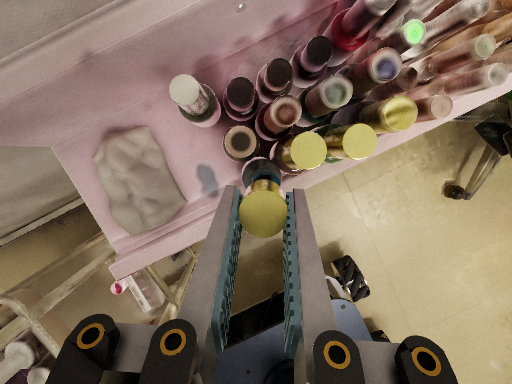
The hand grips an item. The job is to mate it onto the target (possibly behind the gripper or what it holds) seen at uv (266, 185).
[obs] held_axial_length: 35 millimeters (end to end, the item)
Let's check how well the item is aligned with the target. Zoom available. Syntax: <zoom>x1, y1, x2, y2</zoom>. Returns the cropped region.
<zoom>200, 150, 300, 250</zoom>
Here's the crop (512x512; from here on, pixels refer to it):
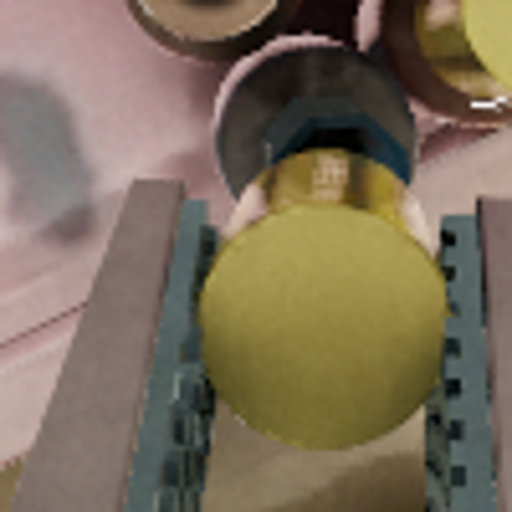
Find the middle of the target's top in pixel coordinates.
(341, 183)
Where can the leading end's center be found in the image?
(327, 248)
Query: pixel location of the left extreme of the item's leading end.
(227, 248)
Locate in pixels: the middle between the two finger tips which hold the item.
(325, 314)
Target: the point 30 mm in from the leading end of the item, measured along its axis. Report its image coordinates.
(323, 315)
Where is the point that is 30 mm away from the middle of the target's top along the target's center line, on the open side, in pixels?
(370, 227)
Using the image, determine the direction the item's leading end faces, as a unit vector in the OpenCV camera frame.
[0.04, -0.16, 0.99]
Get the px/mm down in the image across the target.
8.9
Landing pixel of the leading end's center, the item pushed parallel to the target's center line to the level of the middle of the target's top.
(320, 232)
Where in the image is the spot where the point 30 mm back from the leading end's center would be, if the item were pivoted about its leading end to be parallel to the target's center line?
(355, 313)
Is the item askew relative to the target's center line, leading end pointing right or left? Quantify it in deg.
Right, 5°
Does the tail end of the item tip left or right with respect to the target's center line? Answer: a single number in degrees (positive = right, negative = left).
-5
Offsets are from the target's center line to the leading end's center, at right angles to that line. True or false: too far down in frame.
True
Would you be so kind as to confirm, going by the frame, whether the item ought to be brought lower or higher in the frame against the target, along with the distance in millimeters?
Higher, 5 mm
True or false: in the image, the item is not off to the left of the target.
False
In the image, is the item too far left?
Yes
